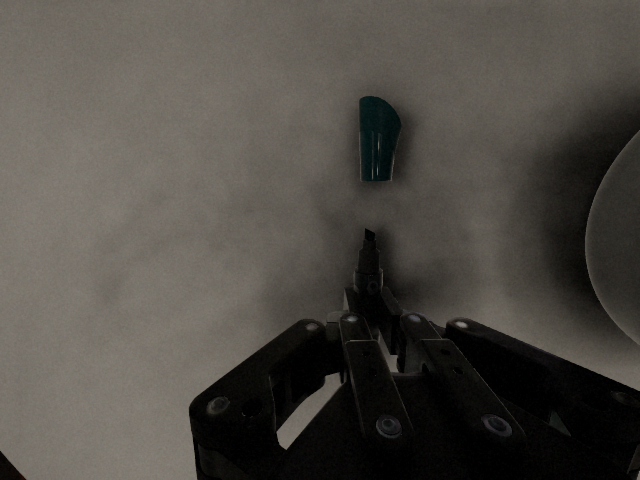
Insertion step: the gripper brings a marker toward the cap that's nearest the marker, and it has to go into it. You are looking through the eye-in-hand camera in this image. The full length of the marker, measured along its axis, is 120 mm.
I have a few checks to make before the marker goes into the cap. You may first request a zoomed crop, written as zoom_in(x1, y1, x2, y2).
zoom_in(300, 150, 430, 280)
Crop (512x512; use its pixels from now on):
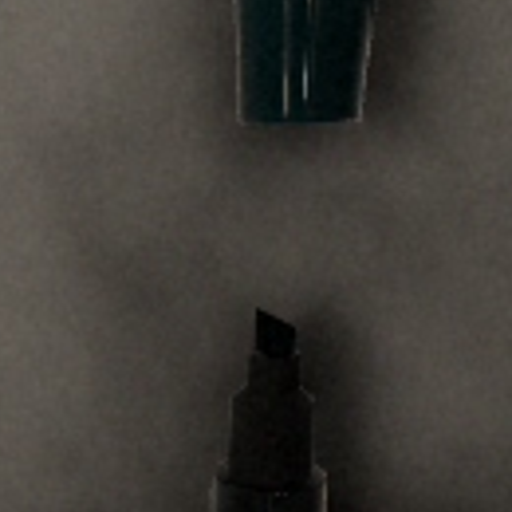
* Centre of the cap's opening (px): (299, 121)
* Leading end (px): (270, 308)
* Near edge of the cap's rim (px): (299, 122)
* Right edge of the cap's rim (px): (350, 121)
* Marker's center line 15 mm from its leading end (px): (266, 411)
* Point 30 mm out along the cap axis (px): (293, 336)
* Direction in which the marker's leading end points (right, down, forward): [0.00, -0.97, -0.22]
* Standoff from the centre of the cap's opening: 0.026 m
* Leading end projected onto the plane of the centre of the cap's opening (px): (274, 122)
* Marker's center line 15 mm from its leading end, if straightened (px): (268, 411)
